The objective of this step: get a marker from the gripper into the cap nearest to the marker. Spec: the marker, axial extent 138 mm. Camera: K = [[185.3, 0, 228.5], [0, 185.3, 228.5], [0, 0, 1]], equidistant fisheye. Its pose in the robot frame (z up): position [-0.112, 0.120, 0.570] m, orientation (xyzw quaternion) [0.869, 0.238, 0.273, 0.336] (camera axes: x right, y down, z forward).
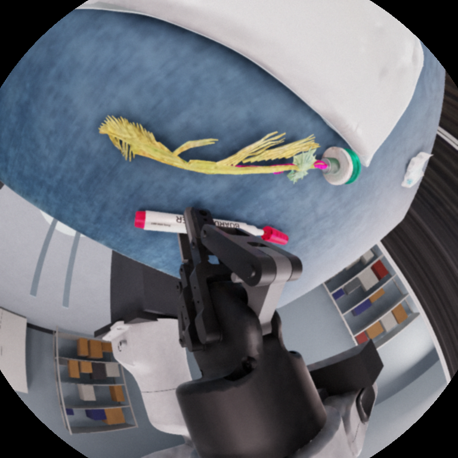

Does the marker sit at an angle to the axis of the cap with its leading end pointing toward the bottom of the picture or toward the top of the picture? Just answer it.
up
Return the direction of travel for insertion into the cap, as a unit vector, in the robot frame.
[1.00, 0.00, 0.00]
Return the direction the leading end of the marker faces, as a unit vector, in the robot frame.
[0.98, 0.22, 0.01]
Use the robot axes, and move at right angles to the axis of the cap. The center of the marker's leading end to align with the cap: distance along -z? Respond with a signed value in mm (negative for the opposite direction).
0.3
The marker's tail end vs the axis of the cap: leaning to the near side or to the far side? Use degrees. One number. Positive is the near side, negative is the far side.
-7
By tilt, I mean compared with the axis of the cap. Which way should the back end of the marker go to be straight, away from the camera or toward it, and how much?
Toward the camera, 7 degrees.
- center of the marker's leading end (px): [266, 233]
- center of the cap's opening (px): [266, 233]
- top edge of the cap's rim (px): [268, 227]
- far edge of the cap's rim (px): [262, 231]
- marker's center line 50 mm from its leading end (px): [228, 228]
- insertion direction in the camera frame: [0.74, 0.23, 0.64]
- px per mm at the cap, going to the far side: 0.7
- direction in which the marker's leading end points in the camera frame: [0.85, 0.09, 0.51]
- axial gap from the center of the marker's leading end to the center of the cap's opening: 0.3 mm
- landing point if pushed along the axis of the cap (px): [266, 233]
